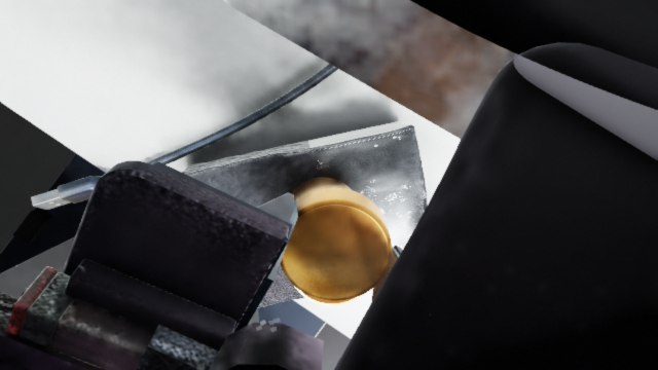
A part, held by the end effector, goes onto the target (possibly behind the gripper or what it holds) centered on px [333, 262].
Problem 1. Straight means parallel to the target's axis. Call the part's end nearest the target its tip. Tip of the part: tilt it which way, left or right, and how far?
6° to the left

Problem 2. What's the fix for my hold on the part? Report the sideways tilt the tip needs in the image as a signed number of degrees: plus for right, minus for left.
-6°

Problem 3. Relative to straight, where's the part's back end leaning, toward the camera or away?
It's leaning away from the camera.

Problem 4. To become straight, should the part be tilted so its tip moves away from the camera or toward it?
It should be tilted so its tip moves away from the camera.

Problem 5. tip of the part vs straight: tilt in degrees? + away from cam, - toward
-8°

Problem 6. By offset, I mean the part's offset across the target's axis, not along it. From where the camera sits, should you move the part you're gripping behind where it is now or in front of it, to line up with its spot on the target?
Behind
